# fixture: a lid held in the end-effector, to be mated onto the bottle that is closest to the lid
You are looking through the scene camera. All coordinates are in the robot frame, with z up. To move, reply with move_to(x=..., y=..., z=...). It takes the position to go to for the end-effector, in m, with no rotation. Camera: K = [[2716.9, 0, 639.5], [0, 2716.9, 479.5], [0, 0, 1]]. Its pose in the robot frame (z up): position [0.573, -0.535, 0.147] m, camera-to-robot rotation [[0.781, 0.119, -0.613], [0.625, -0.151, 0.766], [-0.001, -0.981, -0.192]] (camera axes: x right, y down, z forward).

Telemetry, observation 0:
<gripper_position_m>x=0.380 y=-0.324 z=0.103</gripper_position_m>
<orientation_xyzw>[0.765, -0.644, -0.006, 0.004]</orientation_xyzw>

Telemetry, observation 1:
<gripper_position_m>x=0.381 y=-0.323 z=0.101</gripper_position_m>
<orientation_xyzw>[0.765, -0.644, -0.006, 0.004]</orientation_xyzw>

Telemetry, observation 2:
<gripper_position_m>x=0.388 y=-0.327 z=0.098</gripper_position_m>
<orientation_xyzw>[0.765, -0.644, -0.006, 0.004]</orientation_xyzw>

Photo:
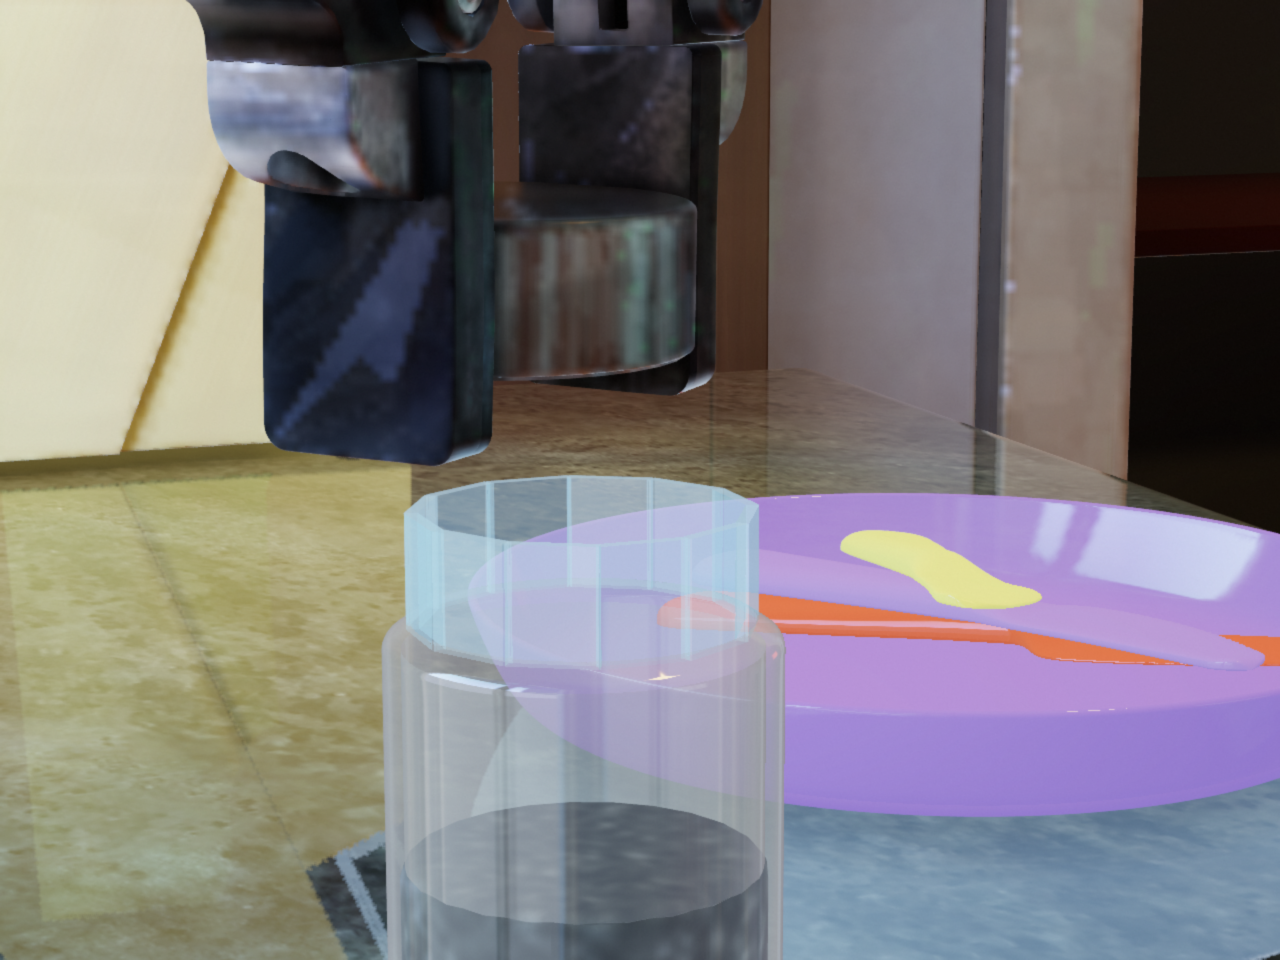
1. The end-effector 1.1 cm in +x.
move_to(x=0.399, y=-0.327, z=0.098)
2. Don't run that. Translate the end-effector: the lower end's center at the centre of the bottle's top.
move_to(x=0.396, y=-0.322, z=0.081)
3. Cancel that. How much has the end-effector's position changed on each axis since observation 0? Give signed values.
x=0.008 y=-0.003 z=-0.005
